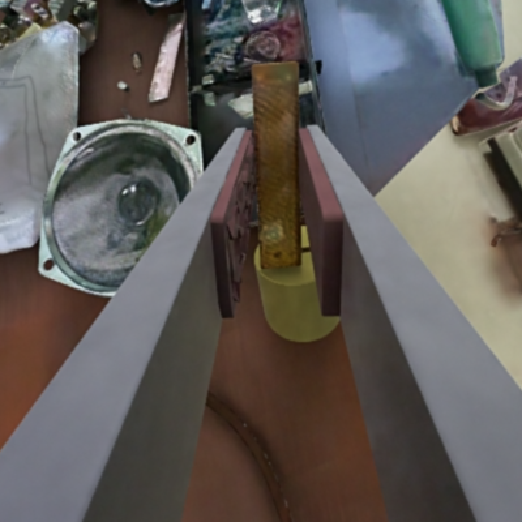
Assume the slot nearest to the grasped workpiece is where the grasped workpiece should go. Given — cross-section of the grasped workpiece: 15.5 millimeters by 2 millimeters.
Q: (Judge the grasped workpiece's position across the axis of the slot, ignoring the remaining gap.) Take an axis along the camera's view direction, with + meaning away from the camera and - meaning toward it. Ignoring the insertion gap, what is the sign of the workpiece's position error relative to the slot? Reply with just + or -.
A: -
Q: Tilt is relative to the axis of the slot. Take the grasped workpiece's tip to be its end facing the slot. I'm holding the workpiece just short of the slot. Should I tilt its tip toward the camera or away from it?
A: Away from the camera.
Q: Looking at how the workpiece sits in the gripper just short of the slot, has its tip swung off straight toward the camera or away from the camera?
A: Its tip has swung 2.8° toward the camera.
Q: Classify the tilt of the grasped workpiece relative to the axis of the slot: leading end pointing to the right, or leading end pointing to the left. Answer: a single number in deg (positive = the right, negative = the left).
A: -5.7
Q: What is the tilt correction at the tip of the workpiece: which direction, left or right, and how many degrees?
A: Right, 5.7°
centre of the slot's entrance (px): (295, 251)
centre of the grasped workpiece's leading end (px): (280, 267)
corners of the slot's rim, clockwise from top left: (275, 250), (315, 246), (316, 251), (275, 256)
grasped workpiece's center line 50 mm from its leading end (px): (275, 137)
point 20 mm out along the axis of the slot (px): (289, 208)
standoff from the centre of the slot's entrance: 1 mm
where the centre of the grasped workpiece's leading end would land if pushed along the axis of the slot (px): (281, 269)
